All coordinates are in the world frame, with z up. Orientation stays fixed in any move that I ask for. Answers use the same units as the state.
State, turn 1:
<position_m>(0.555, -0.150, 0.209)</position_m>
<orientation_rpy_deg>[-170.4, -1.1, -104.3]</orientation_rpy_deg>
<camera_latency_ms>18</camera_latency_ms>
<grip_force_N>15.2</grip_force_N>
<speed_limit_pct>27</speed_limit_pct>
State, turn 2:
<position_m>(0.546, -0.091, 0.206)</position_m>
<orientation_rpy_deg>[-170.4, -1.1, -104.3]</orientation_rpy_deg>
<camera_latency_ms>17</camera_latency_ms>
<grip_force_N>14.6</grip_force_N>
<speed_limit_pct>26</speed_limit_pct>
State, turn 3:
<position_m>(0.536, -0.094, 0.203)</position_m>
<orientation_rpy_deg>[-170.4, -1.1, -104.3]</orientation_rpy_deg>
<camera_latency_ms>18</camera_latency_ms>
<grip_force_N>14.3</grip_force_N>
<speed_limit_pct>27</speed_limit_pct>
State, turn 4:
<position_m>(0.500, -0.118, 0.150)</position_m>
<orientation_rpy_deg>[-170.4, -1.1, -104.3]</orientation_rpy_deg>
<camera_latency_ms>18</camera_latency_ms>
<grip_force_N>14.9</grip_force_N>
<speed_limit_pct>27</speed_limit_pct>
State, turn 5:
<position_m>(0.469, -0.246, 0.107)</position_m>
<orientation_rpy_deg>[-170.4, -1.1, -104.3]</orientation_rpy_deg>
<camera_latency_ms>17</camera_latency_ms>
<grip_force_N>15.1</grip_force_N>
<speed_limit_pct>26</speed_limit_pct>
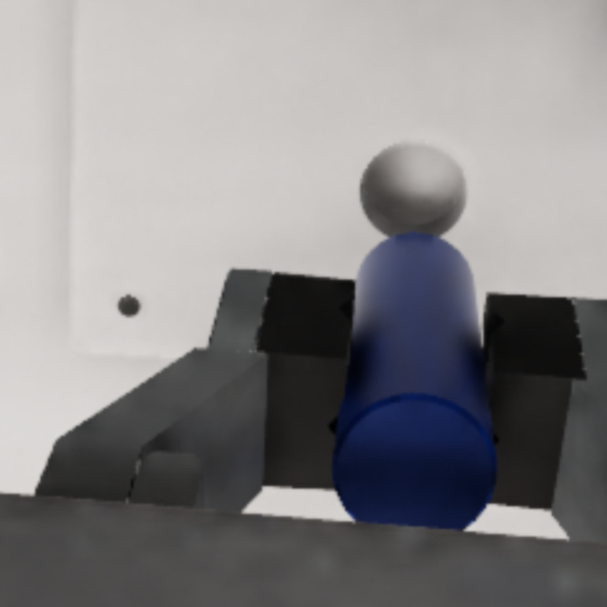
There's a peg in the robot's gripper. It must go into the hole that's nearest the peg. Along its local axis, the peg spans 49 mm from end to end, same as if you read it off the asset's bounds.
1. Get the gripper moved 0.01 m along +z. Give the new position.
(0.469, -0.246, 0.117)
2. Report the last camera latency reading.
17 ms
